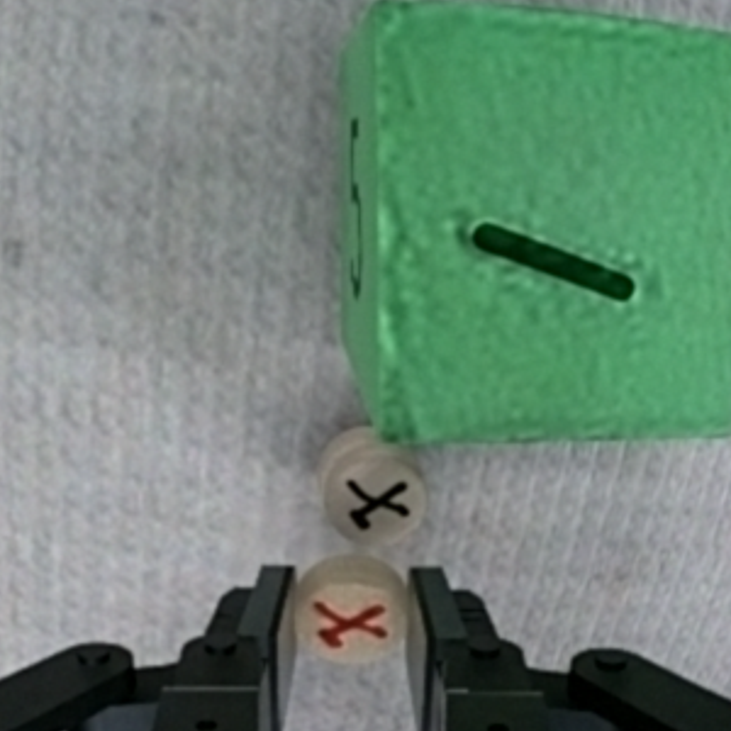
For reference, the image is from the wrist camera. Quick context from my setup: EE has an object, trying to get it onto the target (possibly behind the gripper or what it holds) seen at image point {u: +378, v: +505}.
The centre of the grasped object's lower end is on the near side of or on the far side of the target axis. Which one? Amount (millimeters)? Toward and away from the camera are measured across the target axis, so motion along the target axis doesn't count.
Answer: 9 mm to the far side
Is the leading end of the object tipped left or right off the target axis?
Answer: right
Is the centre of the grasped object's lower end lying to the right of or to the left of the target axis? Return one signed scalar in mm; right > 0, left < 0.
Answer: -9
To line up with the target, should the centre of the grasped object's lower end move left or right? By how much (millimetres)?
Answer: 9 mm right
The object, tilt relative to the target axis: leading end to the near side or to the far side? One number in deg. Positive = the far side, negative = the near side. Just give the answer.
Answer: -7
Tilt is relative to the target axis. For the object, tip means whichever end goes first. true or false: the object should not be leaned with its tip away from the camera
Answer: false
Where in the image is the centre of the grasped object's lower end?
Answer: (351, 594)
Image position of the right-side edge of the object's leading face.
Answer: (407, 587)
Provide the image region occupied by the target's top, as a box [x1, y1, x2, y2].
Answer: [327, 458, 428, 549]
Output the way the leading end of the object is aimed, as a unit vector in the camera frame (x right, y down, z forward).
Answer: [0.04, -0.42, 0.91]
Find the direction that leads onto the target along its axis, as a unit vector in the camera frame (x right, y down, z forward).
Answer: [-0.04, -0.29, 0.96]
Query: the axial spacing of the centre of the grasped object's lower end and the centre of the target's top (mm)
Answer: 21
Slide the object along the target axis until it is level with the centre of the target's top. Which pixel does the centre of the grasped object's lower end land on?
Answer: (345, 546)
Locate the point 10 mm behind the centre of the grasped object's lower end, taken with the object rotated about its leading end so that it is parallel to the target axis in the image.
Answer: (355, 621)
